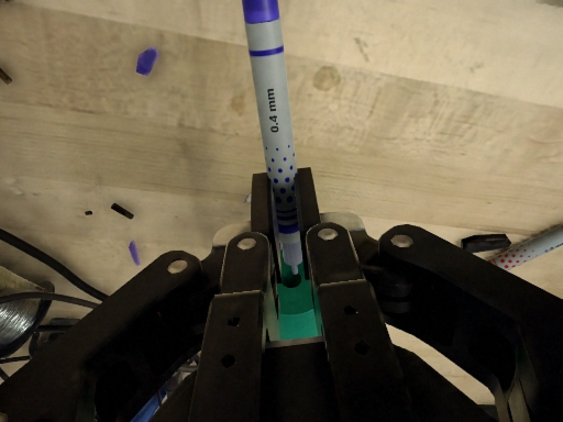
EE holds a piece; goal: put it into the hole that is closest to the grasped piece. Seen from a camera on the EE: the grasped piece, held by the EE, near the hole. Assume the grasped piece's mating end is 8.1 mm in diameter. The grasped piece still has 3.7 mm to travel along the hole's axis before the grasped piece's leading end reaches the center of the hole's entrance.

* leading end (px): (295, 273)
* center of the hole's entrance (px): (291, 279)
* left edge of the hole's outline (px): (280, 280)
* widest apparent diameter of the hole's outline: 21 px
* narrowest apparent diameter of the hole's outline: 17 px
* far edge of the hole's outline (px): (290, 270)
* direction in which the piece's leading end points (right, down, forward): [0.11, 0.83, 0.54]
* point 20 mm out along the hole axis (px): (288, 249)
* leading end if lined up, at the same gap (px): (290, 274)
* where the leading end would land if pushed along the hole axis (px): (295, 279)
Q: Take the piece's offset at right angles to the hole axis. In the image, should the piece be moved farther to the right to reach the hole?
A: No
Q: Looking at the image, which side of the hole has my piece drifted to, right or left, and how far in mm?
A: Right, 2.0 mm
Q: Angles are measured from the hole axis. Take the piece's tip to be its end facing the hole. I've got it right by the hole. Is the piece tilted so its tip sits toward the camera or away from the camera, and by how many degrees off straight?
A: Tip toward the camera, 11°
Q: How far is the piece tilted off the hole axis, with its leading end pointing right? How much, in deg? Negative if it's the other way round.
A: 1
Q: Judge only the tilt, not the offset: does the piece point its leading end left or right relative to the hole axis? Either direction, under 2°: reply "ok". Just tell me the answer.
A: ok
